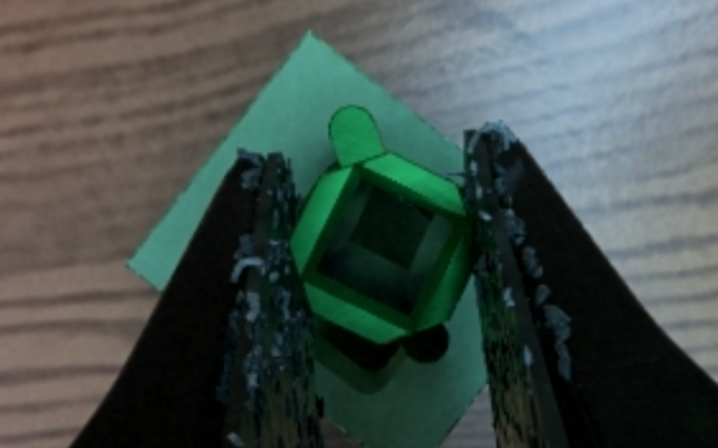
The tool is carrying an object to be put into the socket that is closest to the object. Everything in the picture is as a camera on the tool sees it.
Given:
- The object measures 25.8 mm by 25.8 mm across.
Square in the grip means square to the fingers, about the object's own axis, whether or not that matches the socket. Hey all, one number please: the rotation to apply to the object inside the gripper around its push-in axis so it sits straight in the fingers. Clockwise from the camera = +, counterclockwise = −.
-32°
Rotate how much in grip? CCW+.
+32°
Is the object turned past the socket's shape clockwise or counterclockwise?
counterclockwise
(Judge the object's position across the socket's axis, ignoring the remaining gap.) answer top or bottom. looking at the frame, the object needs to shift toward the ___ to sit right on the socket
bottom
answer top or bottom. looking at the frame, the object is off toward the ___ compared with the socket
top
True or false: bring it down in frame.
True
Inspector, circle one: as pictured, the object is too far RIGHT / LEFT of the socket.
Right
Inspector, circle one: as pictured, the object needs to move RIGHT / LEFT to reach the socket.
Left
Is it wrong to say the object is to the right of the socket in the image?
No
